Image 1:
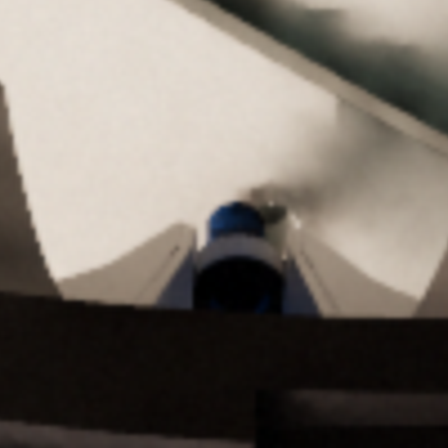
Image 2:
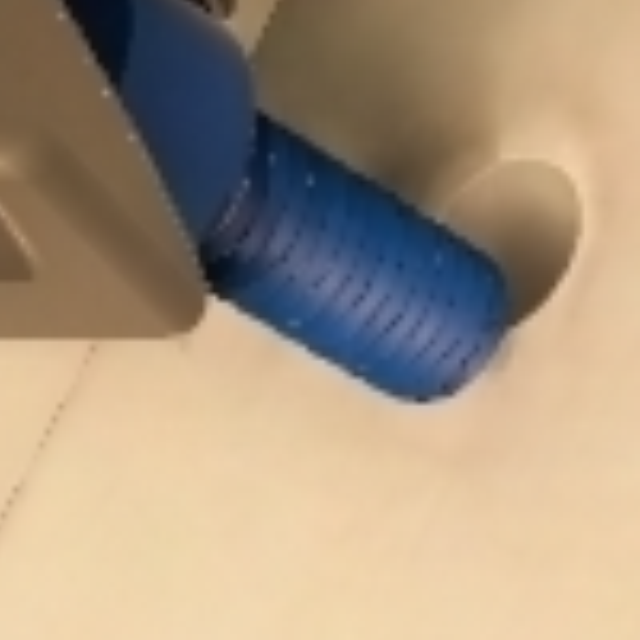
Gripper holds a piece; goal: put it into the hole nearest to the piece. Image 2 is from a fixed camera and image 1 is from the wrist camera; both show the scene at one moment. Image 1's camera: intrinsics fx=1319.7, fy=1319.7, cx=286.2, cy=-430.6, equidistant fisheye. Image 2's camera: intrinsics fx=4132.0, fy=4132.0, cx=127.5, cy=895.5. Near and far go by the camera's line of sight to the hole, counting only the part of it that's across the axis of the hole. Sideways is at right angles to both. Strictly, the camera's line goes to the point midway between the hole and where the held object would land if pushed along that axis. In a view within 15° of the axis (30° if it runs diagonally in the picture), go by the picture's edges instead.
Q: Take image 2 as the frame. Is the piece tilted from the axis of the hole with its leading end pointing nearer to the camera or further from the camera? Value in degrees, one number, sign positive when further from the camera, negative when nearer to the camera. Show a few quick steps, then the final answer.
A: Leading end at [440, 327]
10 mm back along its center line: [300, 242]
If it were straight, that would be at [307, 235]
The difference has a component of 2.3 px further from the camera
At about 15.08 px/mm, that's 2.3 / 15.08 = 0.2 mm
Its rear end leans asin(0.2 / 10) = 1° that way, so its leading end points nearer to the camera
Final answer: -1
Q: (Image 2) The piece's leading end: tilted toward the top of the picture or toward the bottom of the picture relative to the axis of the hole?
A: Up
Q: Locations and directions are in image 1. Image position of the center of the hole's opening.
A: [267, 233]
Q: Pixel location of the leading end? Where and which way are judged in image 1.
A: [235, 226]
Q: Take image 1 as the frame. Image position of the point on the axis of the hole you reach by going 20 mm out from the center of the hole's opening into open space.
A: [277, 291]
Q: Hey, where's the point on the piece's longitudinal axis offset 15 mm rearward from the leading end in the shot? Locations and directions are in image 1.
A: [237, 264]
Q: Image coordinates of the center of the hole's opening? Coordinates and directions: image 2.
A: [498, 246]
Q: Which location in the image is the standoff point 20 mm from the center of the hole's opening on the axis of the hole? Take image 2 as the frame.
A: [229, 51]
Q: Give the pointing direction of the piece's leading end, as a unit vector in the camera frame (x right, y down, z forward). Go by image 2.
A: [0.67, 0.28, 0.68]
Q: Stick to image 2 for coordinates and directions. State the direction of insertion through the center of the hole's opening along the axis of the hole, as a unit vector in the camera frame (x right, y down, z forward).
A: [0.64, 0.31, 0.70]
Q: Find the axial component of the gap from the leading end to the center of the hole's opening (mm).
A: 1.6 mm
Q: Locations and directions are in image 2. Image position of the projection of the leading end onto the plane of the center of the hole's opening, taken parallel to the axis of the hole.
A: [460, 341]
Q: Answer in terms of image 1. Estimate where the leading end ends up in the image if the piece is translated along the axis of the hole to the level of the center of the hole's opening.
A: [235, 222]
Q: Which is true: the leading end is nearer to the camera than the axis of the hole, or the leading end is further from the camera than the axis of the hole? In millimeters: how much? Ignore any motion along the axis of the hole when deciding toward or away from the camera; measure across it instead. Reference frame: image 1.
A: Nearer, 2.3 mm
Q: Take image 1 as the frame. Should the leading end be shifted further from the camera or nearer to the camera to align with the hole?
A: Further
